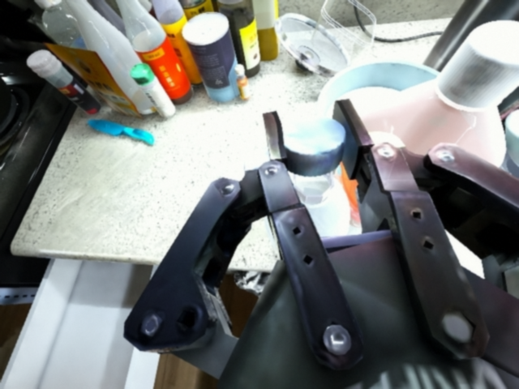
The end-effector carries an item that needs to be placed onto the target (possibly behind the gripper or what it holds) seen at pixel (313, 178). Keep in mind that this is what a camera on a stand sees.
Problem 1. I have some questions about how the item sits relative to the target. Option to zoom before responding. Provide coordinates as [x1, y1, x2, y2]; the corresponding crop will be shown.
[250, 90, 390, 230]
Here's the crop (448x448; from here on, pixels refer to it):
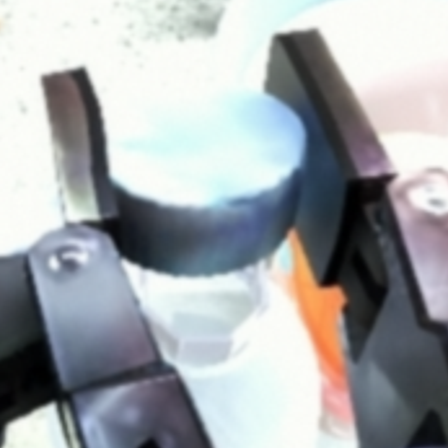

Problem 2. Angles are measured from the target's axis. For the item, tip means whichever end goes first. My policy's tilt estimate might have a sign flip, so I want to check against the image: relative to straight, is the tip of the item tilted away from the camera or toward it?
The tip is tilted toward the camera.

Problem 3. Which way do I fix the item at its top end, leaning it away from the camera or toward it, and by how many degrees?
Toward the camera, 17°
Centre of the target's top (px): (203, 284)
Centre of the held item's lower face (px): (192, 209)
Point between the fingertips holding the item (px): (171, 103)
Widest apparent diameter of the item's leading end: 201 px
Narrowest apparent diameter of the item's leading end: 128 px
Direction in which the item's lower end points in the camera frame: [0.14, 0.64, 0.75]
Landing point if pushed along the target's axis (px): (179, 284)
